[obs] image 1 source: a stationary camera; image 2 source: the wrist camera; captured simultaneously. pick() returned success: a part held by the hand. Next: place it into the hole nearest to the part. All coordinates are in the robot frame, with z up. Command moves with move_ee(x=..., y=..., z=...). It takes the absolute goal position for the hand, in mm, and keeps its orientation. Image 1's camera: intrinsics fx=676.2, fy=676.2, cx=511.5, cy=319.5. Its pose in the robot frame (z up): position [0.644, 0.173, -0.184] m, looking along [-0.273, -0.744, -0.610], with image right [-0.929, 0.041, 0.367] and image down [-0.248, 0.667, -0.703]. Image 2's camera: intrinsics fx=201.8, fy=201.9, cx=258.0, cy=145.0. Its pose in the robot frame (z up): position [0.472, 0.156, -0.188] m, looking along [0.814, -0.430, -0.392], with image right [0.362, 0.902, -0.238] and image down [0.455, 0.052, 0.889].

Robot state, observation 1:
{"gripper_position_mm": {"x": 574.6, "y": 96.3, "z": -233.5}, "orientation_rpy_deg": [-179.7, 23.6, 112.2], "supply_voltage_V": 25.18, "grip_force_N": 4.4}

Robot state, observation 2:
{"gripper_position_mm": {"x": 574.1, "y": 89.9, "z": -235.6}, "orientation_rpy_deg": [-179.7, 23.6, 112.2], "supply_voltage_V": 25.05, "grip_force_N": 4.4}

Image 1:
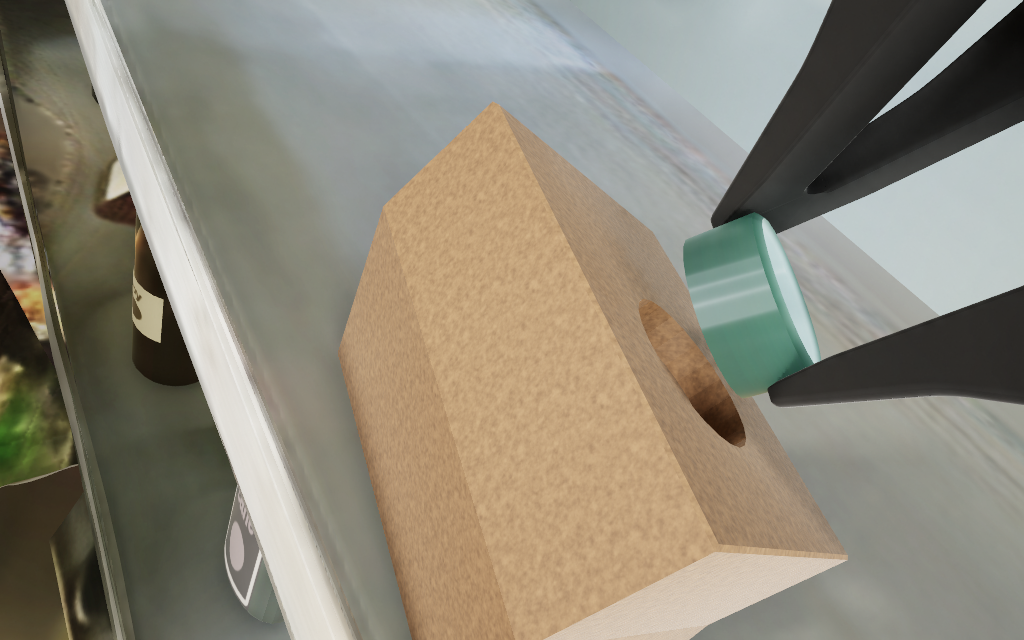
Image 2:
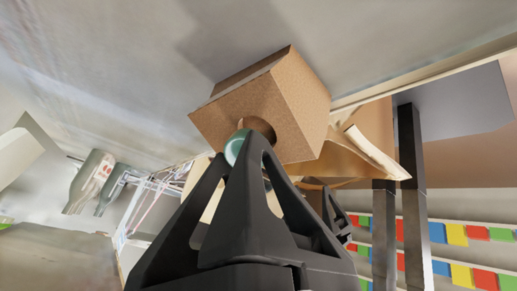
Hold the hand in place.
move_ee(x=574.1, y=89.9, z=-235.6)
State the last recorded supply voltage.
25.05 V
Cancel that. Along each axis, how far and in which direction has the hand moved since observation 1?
{"x": -0.5, "y": -6.4, "z": -2.1}
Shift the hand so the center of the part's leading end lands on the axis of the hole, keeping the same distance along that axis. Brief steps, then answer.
Now at {"x": 574.1, "y": 89.9, "z": -235.6}
Move by {"x": -4.0, "y": 2.7, "z": -1.8}
x: 574.1 - 4.0 = 570.1
y: 89.9 + 2.7 = 92.6
z: -235.6 - 1.8 = -237.4
So: move_ee(x=570.1, y=92.6, z=-237.4)
